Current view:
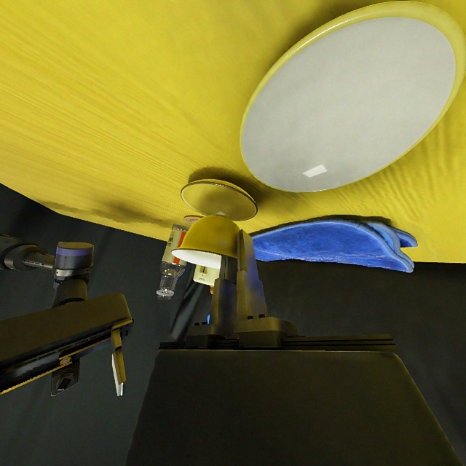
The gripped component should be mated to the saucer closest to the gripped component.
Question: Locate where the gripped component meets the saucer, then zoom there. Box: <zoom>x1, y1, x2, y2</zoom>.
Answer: <zoom>160, 150, 320, 310</zoom>
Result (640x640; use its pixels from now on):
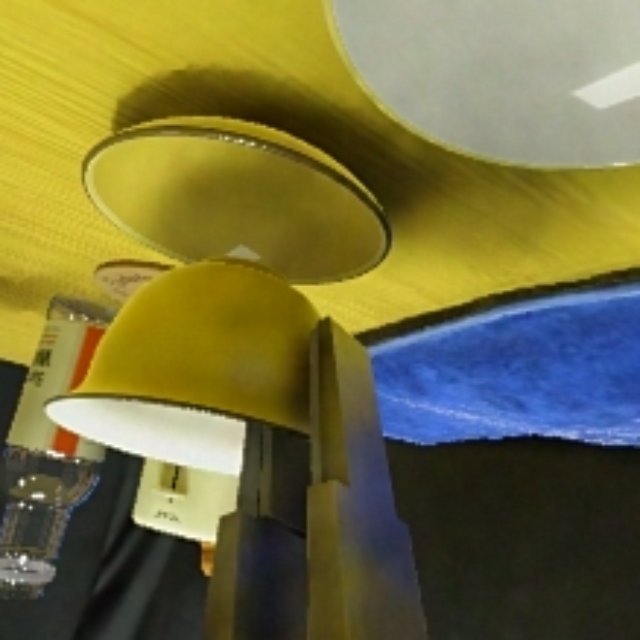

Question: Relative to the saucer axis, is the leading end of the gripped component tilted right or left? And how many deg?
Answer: 1° right

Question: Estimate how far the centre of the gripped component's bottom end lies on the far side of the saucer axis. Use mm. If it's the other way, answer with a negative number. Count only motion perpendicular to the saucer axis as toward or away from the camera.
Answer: 14

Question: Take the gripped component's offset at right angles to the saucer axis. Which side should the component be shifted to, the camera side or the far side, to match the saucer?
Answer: The camera side, 14 mm.

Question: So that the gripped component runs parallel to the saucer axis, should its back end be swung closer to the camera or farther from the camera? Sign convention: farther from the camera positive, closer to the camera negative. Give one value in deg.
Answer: 8

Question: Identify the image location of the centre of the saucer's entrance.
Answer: x=237, y=227

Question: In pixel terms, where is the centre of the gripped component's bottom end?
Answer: x=243, y=282

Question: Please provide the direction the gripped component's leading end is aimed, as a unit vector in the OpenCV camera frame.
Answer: [0.17, -0.91, 0.39]

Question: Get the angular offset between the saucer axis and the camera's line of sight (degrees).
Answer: 66

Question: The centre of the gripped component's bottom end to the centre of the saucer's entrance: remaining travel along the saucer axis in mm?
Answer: 12 mm

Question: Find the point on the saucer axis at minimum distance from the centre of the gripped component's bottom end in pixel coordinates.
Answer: x=229, y=263

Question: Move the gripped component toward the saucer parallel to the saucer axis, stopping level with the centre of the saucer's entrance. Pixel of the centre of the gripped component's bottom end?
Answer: x=250, y=249

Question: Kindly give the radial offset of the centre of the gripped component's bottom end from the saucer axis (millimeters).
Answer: 15
